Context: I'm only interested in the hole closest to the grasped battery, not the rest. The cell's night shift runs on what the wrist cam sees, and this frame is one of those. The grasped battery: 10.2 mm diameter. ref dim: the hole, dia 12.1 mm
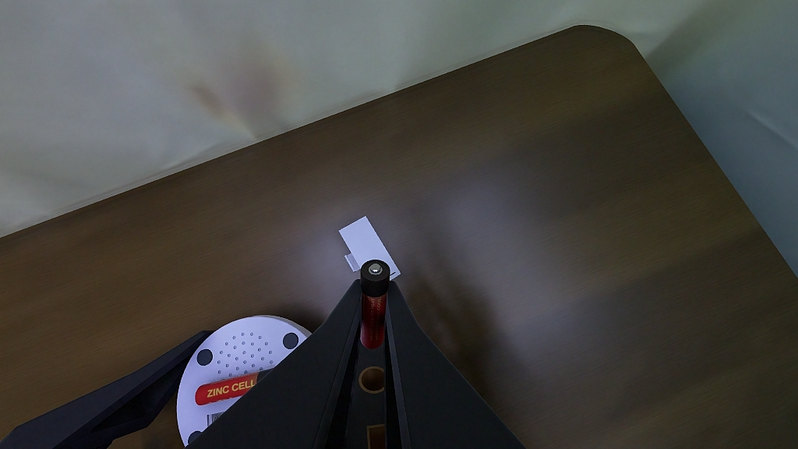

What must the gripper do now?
Swing the grasped battery's rear end 15° to the far side, pivoting on its leading end. Move the grasped battery 2.1 mm right and 3.0 mm to the far side. Then guide it straight in.
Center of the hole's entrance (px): (374, 379)
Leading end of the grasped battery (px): (372, 338)
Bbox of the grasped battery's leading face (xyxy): [360, 327, 384, 349]
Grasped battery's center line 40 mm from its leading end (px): (375, 275)
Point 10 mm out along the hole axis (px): (375, 363)
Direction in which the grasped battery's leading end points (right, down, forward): [-0.08, 0.79, 0.61]

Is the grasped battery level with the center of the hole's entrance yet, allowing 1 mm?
No
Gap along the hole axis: 28.3 mm
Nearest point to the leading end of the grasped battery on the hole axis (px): (377, 333)
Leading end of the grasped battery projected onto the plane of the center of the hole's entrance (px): (369, 384)
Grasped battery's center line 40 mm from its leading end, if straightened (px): (377, 257)
